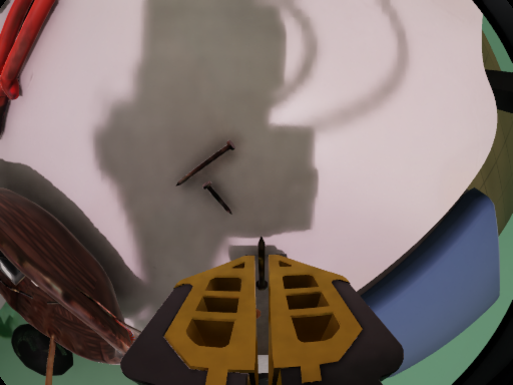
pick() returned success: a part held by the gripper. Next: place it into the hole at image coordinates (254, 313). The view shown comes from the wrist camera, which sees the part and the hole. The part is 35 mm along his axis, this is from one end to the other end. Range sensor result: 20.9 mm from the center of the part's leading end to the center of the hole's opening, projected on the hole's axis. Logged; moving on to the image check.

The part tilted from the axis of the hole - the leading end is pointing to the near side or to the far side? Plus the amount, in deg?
7° to the far side

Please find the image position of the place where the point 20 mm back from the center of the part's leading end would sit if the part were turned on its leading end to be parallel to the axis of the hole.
(261, 256)

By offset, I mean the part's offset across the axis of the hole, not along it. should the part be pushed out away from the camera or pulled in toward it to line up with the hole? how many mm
pulled in toward the camera, 3 mm

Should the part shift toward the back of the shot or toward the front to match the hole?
Toward the front

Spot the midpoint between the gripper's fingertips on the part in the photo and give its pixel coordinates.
(261, 261)

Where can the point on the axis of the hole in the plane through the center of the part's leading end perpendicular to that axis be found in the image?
(253, 291)

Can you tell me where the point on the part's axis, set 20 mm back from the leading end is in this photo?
(261, 260)

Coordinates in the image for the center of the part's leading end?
(261, 285)

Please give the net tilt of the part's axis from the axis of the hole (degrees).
7
